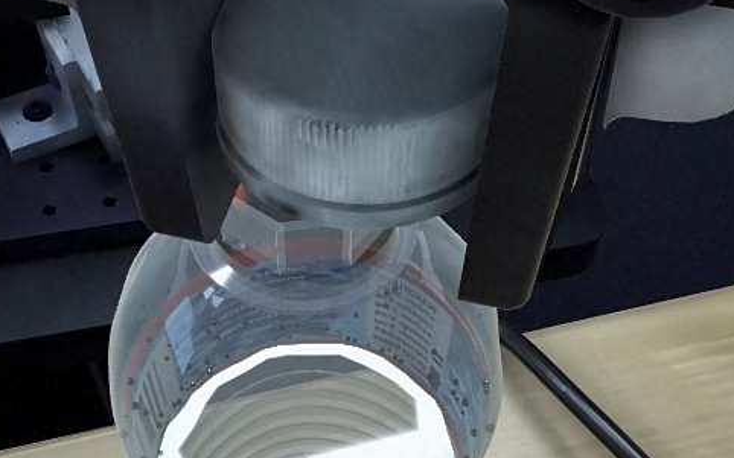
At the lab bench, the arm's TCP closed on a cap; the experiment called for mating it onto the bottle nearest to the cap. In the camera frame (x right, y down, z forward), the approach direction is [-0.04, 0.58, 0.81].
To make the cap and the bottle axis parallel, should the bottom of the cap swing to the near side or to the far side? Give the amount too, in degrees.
far side, 1°

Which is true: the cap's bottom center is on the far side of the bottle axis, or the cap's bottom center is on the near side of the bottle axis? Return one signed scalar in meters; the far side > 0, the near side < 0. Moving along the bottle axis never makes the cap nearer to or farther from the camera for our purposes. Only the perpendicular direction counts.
-0.0124

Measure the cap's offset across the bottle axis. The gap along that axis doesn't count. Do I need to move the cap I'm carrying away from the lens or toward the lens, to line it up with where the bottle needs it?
I need to move it away from the lens.

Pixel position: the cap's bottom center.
(362,121)

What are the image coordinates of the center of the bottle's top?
(302,160)

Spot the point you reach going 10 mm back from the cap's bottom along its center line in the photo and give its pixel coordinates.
(364,39)

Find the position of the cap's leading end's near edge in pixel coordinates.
(364,231)

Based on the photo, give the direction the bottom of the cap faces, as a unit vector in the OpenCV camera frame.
[-0.03, 0.59, 0.80]

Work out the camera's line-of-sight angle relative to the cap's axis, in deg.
47°

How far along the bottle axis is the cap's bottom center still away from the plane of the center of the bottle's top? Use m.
0.0187 m

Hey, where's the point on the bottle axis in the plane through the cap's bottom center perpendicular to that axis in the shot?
(298,39)

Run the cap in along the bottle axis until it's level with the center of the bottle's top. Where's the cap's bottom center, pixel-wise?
(356,238)
